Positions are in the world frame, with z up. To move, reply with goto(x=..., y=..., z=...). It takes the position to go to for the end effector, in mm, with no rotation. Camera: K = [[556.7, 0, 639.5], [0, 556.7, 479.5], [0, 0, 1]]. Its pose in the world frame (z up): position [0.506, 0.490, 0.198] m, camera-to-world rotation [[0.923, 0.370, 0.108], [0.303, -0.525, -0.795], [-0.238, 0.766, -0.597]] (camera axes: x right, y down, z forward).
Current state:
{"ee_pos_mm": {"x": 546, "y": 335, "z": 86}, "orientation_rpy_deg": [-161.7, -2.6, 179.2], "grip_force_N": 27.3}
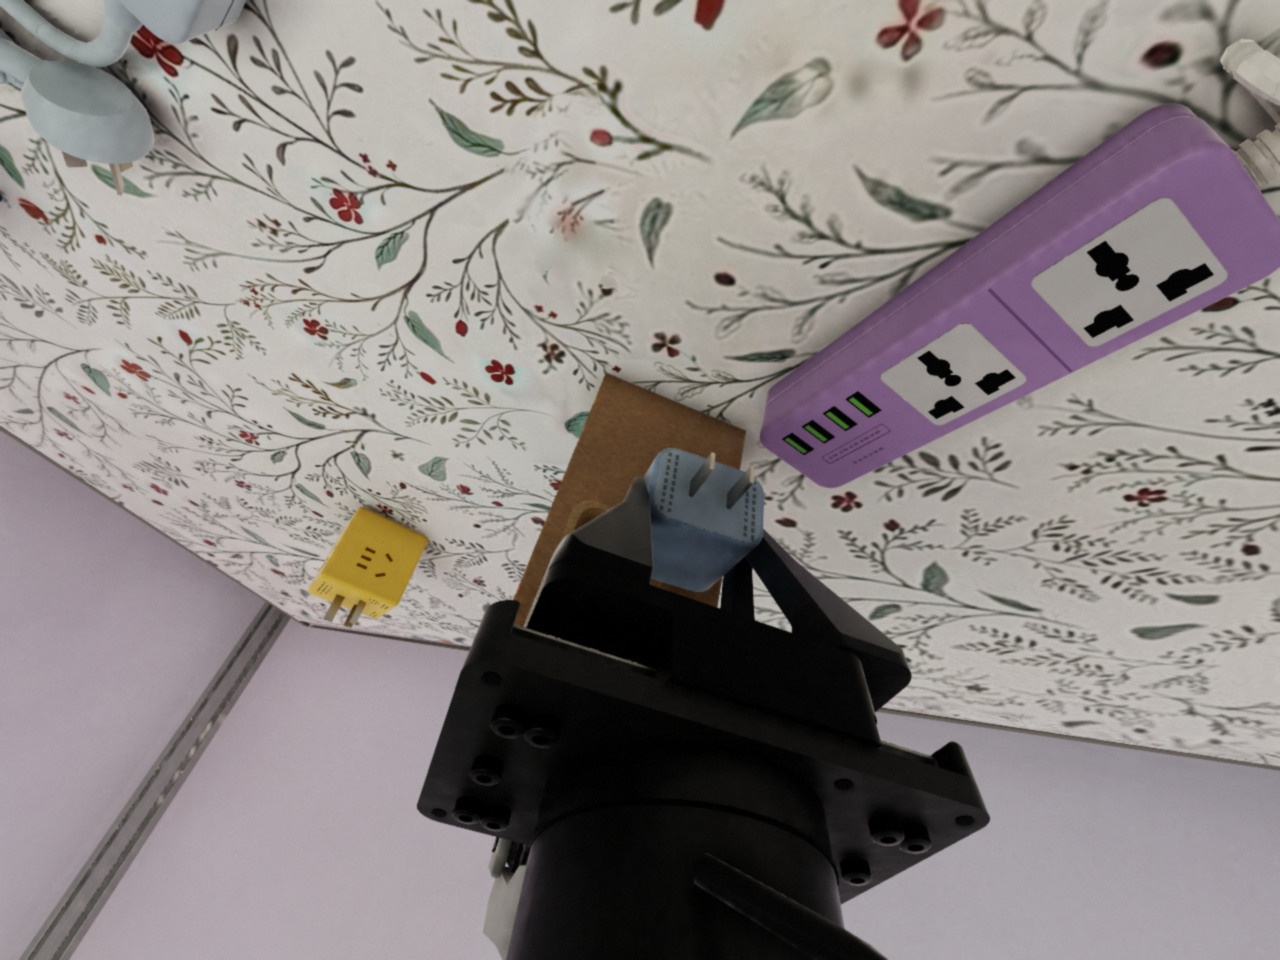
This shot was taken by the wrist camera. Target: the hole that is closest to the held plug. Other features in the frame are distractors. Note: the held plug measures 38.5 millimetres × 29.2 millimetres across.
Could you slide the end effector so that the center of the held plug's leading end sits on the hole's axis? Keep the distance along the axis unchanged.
goto(x=532, y=335, z=84)
